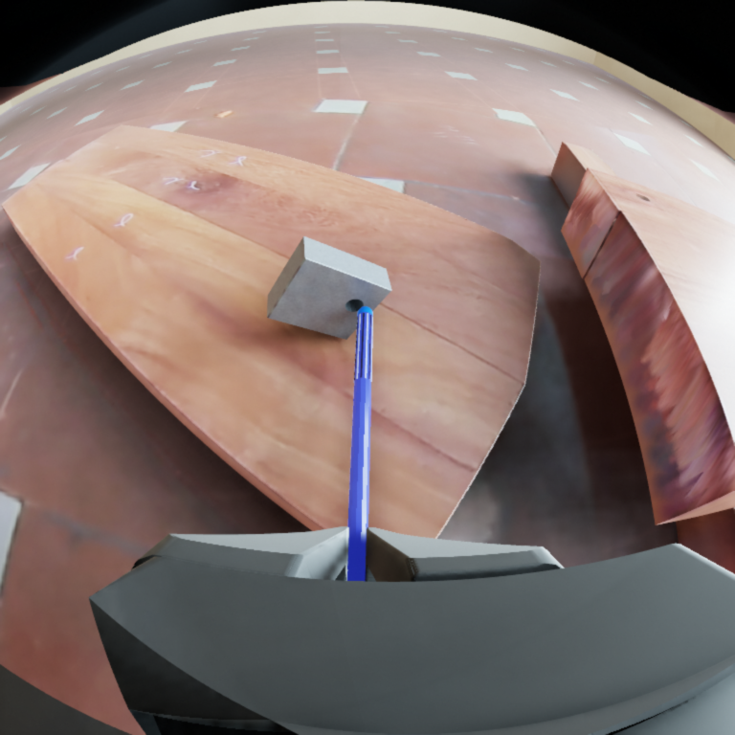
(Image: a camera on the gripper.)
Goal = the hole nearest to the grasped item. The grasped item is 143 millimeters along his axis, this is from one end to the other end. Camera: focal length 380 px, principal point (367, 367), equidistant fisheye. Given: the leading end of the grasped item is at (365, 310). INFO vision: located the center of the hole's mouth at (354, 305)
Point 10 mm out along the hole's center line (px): (357, 322)
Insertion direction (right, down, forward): [-0.15, -0.83, 0.54]
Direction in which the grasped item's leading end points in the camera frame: [0.02, -0.82, 0.57]
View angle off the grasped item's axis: 47°
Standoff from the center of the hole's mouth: 3.5 mm
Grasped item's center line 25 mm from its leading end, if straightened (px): (374, 357)
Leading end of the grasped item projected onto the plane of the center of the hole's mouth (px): (364, 304)

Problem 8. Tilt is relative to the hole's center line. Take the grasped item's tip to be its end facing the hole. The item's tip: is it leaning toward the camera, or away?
away

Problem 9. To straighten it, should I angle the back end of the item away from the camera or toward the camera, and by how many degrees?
Away from the camera, 3 degrees

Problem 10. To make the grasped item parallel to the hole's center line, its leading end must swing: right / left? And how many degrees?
10° left

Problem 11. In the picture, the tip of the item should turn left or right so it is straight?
left
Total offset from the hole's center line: 4.4 mm
